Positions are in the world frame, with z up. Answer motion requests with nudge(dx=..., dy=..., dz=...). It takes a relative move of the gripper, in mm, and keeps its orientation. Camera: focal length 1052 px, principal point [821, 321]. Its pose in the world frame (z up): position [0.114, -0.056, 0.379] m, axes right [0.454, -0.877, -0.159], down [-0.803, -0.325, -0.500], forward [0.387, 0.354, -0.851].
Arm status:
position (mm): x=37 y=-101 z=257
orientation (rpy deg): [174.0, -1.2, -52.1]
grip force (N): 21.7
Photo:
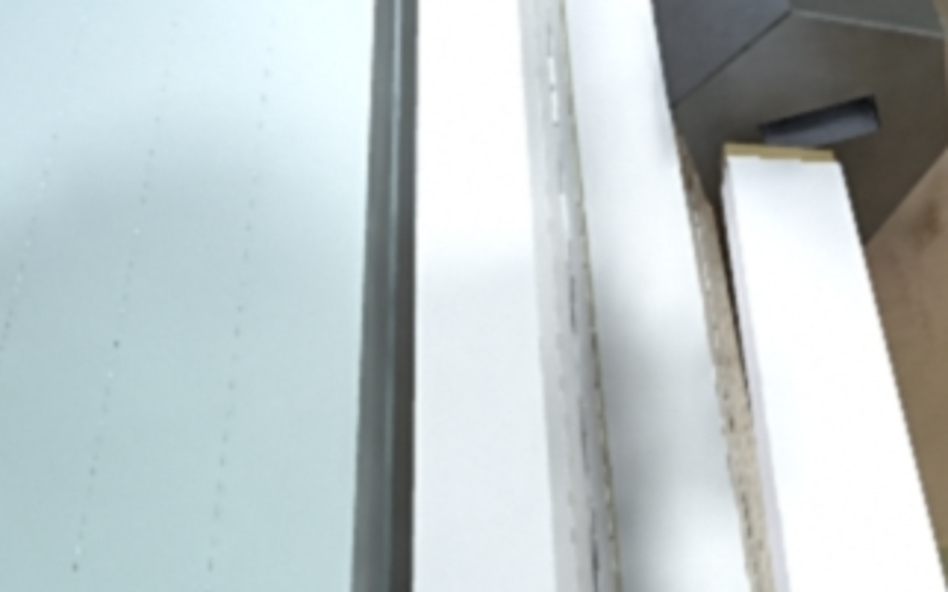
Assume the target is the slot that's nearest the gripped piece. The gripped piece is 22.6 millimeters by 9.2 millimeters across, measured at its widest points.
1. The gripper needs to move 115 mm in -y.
nudge(dx=0, dy=-115, dz=0)
